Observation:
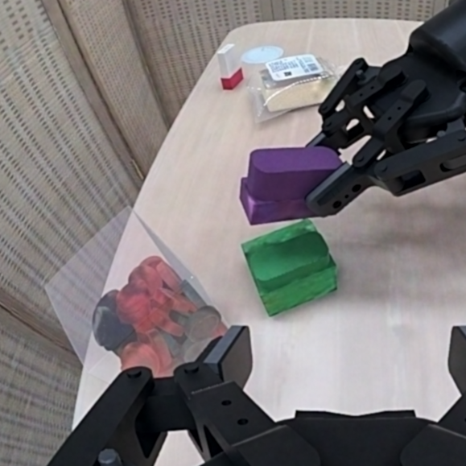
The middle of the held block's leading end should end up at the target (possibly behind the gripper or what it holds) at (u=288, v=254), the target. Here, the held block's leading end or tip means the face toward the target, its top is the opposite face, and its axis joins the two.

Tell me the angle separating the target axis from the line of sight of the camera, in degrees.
35°
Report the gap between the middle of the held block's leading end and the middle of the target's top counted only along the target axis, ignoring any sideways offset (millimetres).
31.9 mm
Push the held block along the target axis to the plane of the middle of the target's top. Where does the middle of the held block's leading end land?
(293,233)
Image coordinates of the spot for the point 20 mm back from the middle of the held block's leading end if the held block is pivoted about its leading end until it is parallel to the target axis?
(284,185)
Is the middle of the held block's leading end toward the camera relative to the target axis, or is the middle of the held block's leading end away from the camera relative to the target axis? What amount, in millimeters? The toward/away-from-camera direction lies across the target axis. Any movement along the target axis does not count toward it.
Away, 18.2 mm
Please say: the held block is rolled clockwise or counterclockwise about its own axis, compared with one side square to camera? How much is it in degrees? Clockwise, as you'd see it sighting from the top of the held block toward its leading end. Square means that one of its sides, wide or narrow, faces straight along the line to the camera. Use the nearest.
Counterclockwise, 27°
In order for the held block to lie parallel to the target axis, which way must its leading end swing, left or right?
Right
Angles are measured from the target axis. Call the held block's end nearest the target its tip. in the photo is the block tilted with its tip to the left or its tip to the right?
left
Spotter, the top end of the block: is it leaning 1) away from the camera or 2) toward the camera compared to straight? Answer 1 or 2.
1
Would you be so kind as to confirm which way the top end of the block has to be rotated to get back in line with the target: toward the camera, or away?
Toward
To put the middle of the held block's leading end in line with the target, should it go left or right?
Left
